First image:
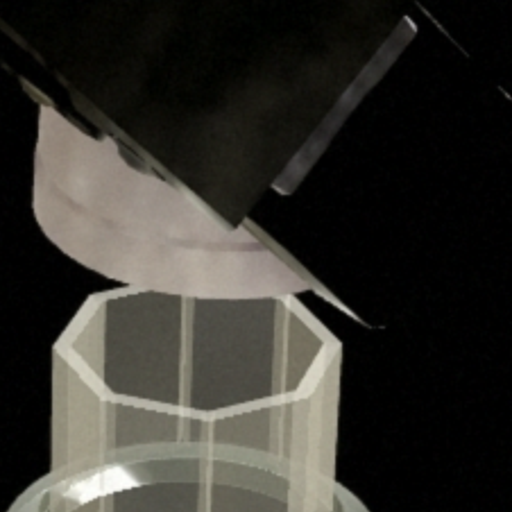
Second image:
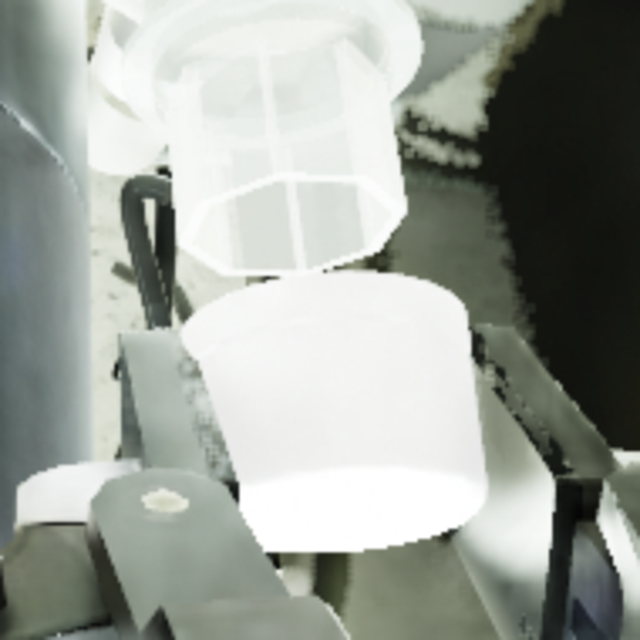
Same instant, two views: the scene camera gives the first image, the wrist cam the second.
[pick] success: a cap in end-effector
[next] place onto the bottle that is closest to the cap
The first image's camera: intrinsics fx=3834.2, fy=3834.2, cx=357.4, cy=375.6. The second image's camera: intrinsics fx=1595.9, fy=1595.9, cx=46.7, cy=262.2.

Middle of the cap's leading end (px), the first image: (210,212)
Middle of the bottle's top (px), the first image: (198,344)
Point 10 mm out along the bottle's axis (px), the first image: (202,238)
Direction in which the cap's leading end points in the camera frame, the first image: [-0.09, 0.86, 0.51]
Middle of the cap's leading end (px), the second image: (321,330)
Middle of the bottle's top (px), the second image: (290,228)
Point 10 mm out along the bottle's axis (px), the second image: (302,314)
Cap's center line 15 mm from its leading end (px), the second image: (335,470)
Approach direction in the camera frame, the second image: [-0.05, -0.89, 0.46]
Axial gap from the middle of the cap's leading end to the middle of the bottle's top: 10.8 mm
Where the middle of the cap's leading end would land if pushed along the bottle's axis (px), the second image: (308,238)
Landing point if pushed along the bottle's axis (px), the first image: (206,325)
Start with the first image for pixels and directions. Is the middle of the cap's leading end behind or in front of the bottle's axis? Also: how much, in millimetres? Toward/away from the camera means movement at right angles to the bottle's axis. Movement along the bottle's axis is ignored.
Behind, 3.1 mm
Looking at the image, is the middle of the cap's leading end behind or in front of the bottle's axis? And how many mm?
Behind, 3.1 mm
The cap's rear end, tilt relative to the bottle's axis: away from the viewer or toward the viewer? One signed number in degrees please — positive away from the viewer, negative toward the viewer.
0
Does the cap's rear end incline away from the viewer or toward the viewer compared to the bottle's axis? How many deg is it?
0°
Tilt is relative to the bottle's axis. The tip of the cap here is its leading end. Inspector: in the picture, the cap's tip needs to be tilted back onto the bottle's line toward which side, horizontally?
Right
